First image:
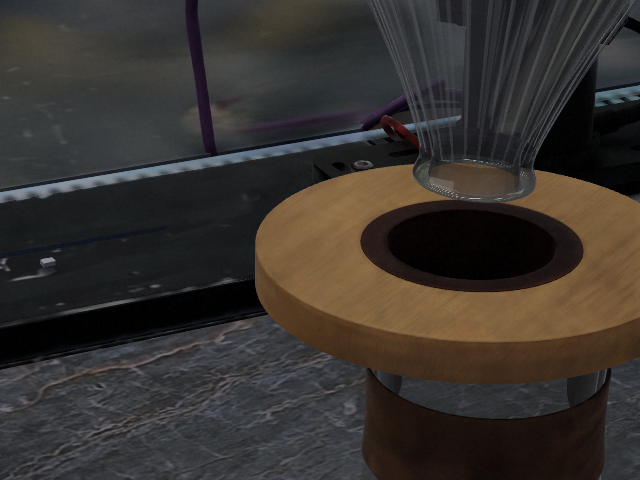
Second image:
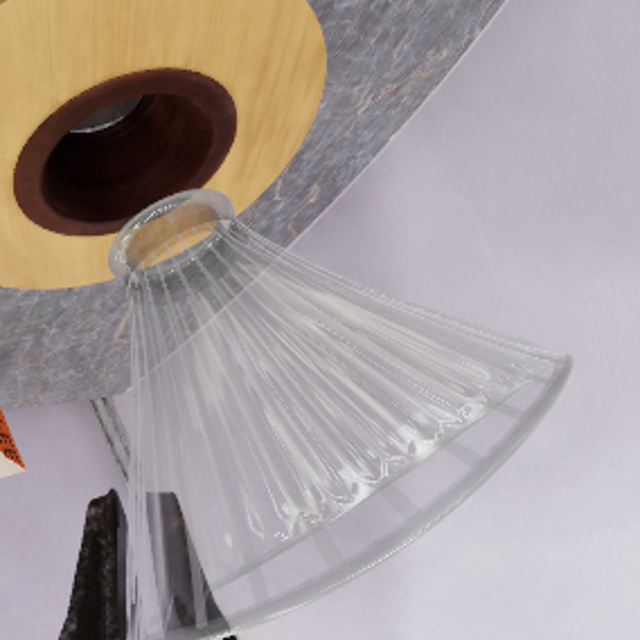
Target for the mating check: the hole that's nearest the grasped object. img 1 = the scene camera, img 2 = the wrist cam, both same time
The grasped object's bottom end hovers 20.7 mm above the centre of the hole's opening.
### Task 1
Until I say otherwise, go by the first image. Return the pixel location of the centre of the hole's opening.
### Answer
x=471, y=243
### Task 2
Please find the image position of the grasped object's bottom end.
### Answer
x=473, y=181
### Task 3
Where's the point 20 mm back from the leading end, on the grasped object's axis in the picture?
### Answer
x=481, y=111
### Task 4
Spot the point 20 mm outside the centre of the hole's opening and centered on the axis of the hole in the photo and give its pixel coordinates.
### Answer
x=475, y=176
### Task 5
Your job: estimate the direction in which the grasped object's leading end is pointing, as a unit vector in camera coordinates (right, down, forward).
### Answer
[-0.08, 0.92, 0.38]
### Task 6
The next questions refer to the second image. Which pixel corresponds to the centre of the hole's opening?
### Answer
x=131, y=164
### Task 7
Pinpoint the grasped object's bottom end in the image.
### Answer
x=170, y=235
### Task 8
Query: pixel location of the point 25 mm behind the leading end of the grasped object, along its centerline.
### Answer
x=222, y=317
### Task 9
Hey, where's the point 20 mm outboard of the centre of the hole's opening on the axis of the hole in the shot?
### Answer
x=163, y=225
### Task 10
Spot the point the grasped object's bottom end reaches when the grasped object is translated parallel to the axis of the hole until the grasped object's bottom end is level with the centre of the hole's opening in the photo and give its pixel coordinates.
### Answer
x=138, y=174
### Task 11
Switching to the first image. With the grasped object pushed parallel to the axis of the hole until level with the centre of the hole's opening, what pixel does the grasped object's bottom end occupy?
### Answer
x=470, y=250
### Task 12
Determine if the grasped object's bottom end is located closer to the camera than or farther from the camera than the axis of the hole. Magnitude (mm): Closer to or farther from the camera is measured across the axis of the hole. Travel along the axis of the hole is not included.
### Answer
5.2 mm closer
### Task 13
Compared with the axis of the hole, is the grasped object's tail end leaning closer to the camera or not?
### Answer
No
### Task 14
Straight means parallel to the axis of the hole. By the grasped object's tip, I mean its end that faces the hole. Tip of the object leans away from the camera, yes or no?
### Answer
No
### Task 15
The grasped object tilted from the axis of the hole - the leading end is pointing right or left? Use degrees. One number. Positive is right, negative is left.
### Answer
-3
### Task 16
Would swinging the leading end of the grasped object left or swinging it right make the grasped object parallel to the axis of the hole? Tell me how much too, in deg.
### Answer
3° right
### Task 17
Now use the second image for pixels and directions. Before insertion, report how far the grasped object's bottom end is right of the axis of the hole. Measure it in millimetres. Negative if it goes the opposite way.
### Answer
0.4
